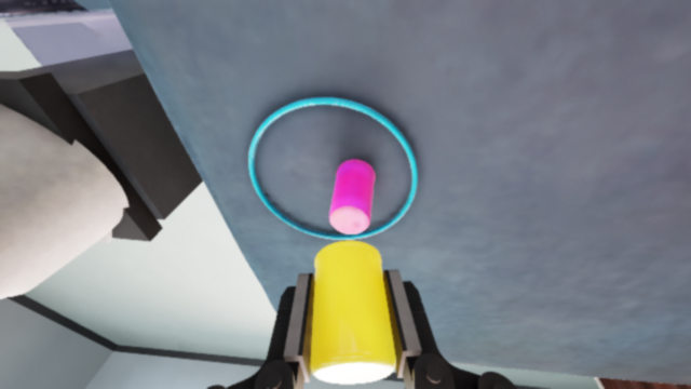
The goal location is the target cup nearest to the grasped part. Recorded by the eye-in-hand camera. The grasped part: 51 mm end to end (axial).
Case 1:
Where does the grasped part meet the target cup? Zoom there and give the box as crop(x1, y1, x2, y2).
crop(250, 139, 500, 389)
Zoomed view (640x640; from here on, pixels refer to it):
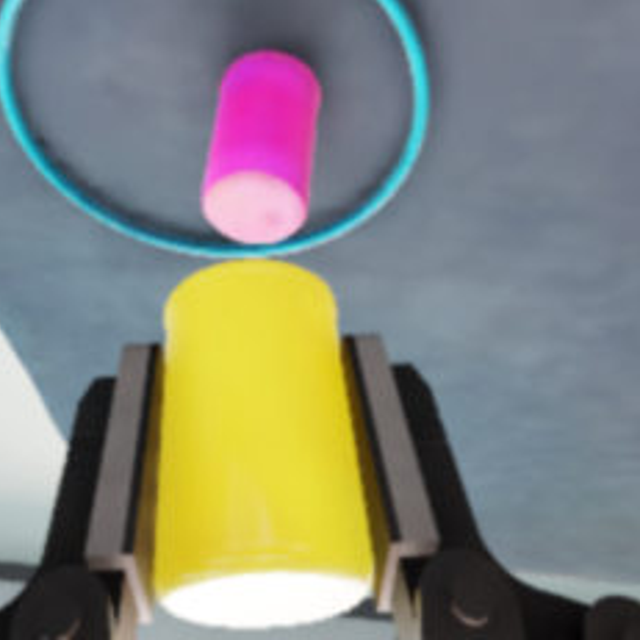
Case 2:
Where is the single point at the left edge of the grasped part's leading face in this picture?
(164, 312)
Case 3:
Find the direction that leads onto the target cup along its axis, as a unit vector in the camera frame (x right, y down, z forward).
[0.11, -0.63, 0.77]
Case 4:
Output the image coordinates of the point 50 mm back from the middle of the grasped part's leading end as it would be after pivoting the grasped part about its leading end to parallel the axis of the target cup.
(216, 588)
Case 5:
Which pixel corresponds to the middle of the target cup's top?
(253, 211)
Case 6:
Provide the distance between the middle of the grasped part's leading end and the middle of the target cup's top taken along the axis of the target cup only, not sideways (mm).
33.1 mm
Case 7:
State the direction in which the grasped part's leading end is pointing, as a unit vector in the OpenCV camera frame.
[-0.04, -0.63, 0.77]
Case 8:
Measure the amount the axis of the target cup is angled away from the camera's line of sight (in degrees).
46°
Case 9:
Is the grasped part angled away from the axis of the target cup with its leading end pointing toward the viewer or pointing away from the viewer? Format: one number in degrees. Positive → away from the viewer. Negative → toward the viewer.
1
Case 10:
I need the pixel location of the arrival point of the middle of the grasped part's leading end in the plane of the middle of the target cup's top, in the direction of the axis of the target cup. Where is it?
(263, 206)
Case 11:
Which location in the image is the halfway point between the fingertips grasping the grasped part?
(254, 394)
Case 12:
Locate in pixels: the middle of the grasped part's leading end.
(250, 314)
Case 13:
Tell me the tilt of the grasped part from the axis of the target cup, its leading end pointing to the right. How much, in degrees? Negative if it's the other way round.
-9
